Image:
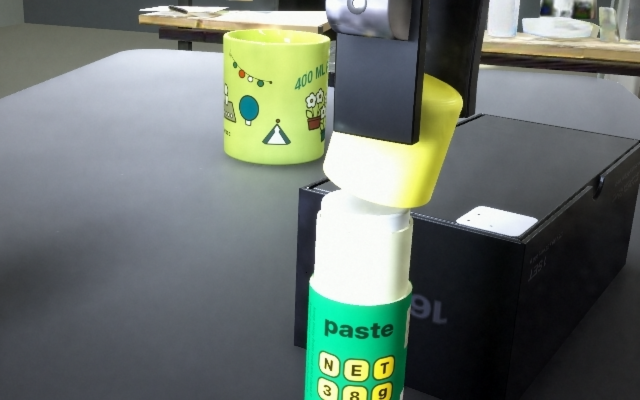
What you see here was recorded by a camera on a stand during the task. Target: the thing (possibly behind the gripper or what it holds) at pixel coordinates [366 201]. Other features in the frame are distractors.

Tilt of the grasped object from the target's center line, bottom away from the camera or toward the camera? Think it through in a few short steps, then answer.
Bottom at (377, 180)
10 mm back along its center line: (387, 148)
If it were straight, that would be at (379, 145)
The difference has a component of 0.9 px toward the camera
At about 0.94 px/mm, that's 0.9 / 0.94 = 1.0 mm
Its rear end leans asin(1.0 / 10) = 6° that way, so its bottom points away from the camera
=> away
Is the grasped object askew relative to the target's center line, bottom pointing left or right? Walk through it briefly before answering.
Bottom at (377, 180)
10 mm back along its center line: (387, 148)
If it were straight, that would be at (379, 145)
The difference has a component of 8.2 px right
At about 3.71 px/mm, that's 8.2 / 3.71 = 2.2 mm
Its rear end leans asin(2.2 / 10) = 13° that way, so its bottom points left
=> left
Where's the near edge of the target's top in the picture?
(364, 216)
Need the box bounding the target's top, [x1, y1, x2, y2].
[321, 187, 411, 216]
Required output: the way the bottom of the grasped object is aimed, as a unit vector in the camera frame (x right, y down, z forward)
[-0.25, 0.87, 0.41]
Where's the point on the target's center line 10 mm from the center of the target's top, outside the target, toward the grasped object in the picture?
(368, 166)
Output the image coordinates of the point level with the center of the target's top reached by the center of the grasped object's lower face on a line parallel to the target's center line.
(375, 202)
